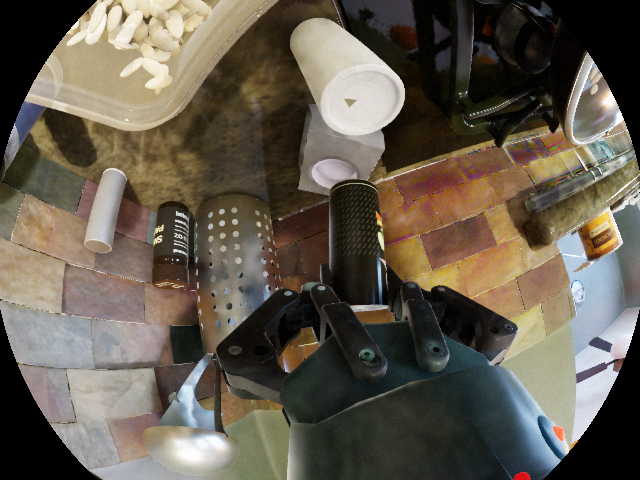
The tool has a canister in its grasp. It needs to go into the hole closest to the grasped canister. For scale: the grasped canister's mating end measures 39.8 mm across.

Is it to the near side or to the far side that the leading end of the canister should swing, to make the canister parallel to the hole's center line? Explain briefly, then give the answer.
If it were straight, the canister would be seen about 52° from end-on
It's seen about 56° from end-on
Its rear end leans 56 - 52 = 4° to the far side, so its leading end points to the near side
Answer: far side

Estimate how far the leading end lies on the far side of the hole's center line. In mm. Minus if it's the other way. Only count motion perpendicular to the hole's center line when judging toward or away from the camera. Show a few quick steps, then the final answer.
Leading end at (353, 192), hole at (334, 175)
Gap along the axis ≈ 23.4 mm
Pushed straight in, it lands at (354, 171)
Its miss has a component of 5.3 px to the near side
Scale that way ≈ 0.76 px/mm
Offset = 5.3 / 0.76 = 7.0 mm
Answer: -7.0

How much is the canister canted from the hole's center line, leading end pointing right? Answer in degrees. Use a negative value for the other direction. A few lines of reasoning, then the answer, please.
Leading end at (353, 192)
50 mm back along its center line: (357, 251)
If it were straight, that would be at (349, 249)
The difference has a component of 8.6 px right
At about 1.4 px/mm, that's 8.6 / 1.4 = 6.1 mm
Its rear end leans asin(6.1 / 50) = 7° that way, so its leading end points left
Answer: -7
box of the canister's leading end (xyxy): [329, 177, 377, 205]
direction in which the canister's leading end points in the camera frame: [0.00, -0.93, 0.37]
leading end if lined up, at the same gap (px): (331, 195)
